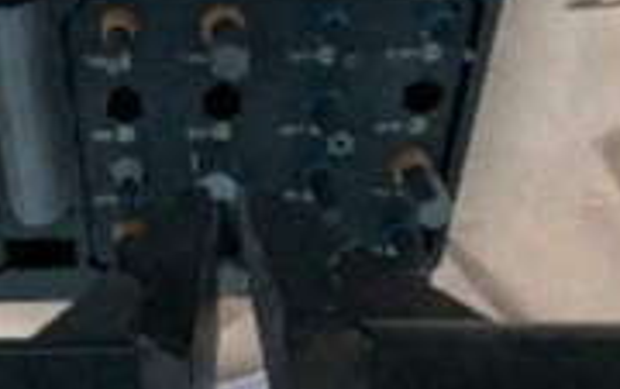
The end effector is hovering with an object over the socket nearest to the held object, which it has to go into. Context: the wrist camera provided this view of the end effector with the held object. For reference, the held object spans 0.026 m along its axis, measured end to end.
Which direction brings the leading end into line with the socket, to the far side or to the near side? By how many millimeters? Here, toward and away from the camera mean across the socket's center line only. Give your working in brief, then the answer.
Leading end at (212, 152), socket at (222, 102)
Gap along the axis ≈ 8.7 mm
Pushed straight in, it lands at (209, 126)
Its miss has a component of 21.7 px to the far side
Scale that way ≈ 4.7 px/mm
Offset = 21.7 / 4.7 = 4.6 mm
Answer: near side, 4.6 mm
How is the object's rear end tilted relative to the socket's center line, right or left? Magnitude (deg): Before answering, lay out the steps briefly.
Leading end at (212, 152)
20 mm back along its center line: (222, 234)
If it were straight, that would be at (220, 227)
The difference has a component of 0.9 px right
At about 6.75 px/mm, that's 0.9 / 6.75 = 0.1 mm
Its rear end leans asin(0.1 / 20) = 0° that way
Answer: 0°
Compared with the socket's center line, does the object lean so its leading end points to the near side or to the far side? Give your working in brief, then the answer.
Leading end at (212, 152)
20 mm back along its center line: (222, 234)
If it were straight, that would be at (220, 227)
The difference has a component of 7.6 px to the far side
At about 5.19 px/mm, that's 7.6 / 5.19 = 1.5 mm
Its rear end leans asin(1.5 / 20) = 4° that way, so its leading end points to the near side
Answer: near side
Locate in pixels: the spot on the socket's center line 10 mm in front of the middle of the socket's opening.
(227, 131)
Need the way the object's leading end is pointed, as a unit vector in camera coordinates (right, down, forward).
[-0.02, -0.57, 0.82]
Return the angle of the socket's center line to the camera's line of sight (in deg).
30°
